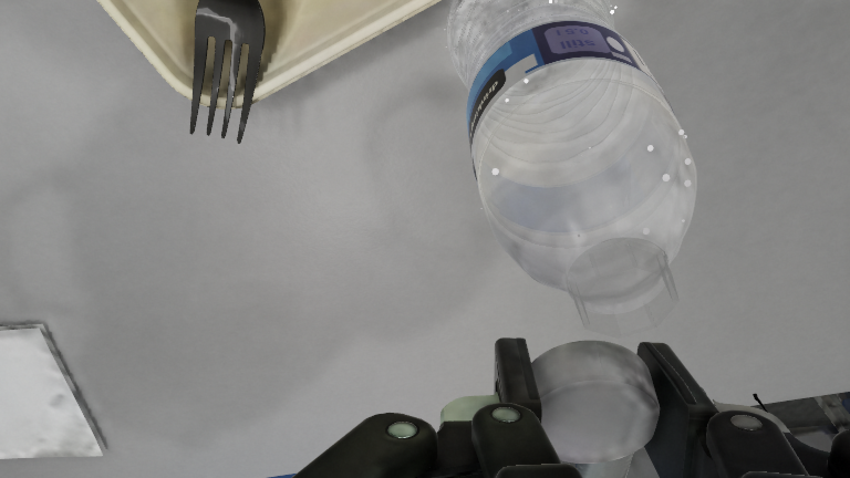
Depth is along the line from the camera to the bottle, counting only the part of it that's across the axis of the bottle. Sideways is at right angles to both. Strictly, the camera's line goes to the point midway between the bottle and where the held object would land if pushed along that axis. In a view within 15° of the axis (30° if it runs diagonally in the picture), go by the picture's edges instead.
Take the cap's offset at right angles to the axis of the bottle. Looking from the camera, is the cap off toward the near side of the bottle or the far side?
Far side
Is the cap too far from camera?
Yes
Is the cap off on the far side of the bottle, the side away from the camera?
Yes
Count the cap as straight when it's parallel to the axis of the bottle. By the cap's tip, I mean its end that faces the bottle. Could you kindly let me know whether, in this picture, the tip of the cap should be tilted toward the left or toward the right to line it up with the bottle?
The tip should be tilted toward the left.
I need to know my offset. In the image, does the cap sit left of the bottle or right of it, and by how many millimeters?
Left of it, 14.7 mm
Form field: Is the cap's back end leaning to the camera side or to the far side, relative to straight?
The back end leans 1.9° to the camera side.
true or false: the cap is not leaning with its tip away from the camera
false
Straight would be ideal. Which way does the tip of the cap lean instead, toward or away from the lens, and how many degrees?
Away from the lens, 1.9°
